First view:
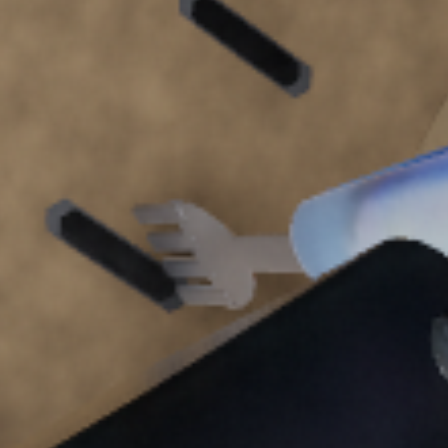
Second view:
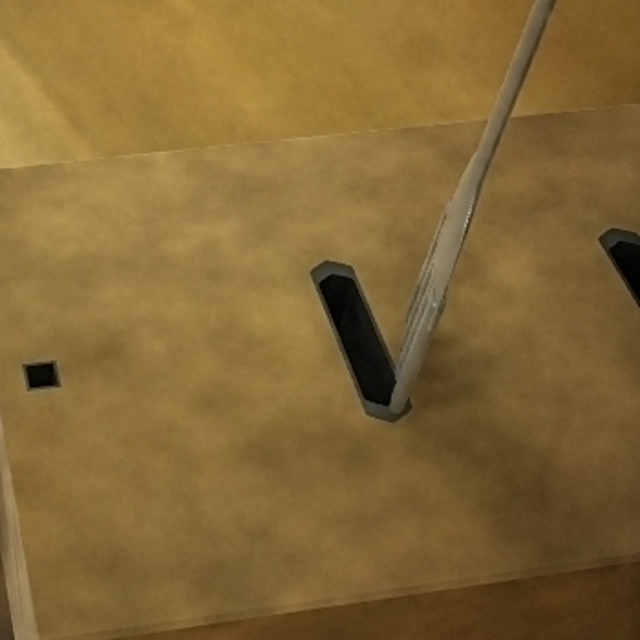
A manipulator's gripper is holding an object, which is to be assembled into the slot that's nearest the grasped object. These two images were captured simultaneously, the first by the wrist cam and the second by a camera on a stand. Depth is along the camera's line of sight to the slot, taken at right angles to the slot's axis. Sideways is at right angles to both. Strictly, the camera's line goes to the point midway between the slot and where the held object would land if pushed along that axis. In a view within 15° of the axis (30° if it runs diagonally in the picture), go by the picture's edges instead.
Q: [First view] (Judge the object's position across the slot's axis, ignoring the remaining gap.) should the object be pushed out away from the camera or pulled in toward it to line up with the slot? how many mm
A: pulled in toward the camera, 6.6 mm

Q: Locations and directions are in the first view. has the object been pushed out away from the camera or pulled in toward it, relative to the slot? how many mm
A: pushed out away from the camera, 6.6 mm

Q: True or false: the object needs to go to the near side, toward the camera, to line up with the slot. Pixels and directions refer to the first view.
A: True

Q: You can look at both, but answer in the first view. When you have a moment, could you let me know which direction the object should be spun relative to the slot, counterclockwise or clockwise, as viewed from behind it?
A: Counterclockwise
